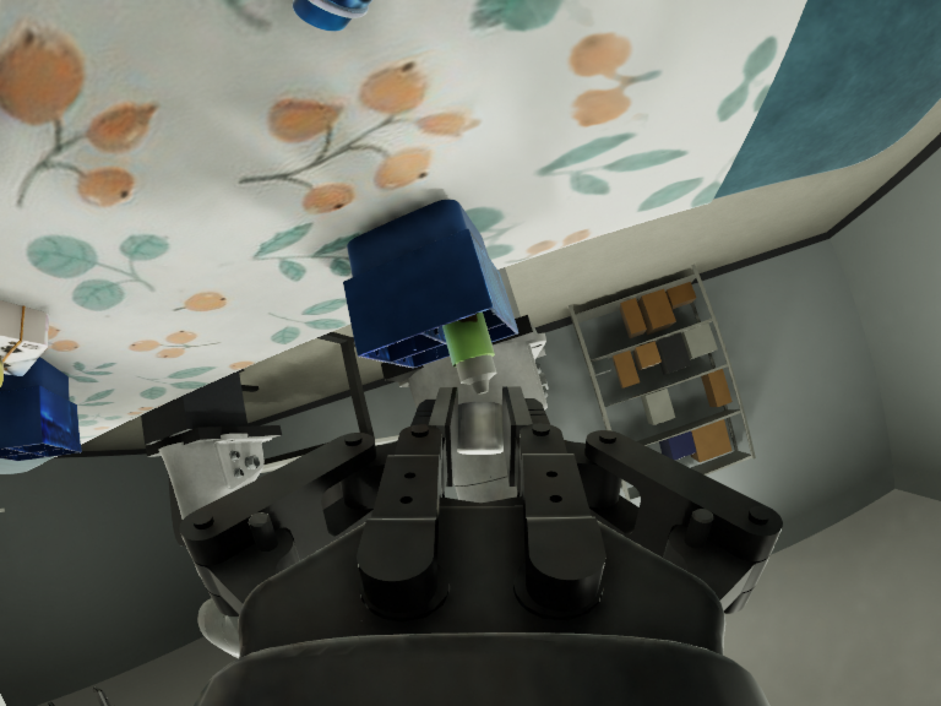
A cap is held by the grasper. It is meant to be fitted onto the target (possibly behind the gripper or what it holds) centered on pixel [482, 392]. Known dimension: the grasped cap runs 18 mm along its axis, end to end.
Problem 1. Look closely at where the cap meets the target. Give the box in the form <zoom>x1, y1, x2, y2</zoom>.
<zoom>410, 370, 540, 500</zoom>
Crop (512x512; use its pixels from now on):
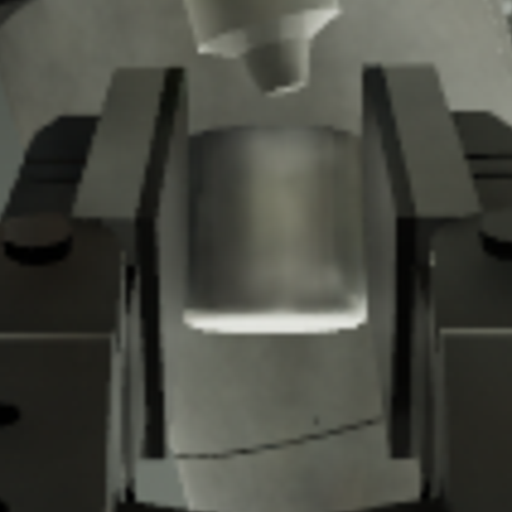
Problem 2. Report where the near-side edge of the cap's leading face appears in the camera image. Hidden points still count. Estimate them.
[271, 122]
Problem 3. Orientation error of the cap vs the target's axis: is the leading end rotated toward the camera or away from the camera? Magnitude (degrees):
8 degrees away
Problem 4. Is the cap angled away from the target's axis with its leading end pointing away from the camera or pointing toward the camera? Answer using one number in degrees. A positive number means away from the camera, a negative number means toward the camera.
8
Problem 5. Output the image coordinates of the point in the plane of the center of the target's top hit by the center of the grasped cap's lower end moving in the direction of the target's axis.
[260, 92]
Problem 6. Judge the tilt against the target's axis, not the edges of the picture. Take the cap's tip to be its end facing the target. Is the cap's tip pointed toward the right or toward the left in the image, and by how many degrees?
Toward the right, 15°
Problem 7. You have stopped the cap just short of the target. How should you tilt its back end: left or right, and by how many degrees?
Right, 15°
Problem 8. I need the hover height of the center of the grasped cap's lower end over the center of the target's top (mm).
5
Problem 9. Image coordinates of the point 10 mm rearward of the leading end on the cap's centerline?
[274, 241]
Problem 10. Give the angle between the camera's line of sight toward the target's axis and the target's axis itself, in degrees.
85
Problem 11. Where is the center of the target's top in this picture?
[285, 89]
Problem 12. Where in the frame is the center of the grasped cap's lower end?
[273, 141]
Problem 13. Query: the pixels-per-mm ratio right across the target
9.8
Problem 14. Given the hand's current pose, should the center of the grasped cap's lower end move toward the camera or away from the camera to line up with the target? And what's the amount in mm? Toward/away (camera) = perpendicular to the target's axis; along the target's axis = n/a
Hard to tell from this view: probably between 13 mm toward and 11 mm away. A closer look or another angle would help.
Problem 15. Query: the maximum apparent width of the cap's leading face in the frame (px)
179
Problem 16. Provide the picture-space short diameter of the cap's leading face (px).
35
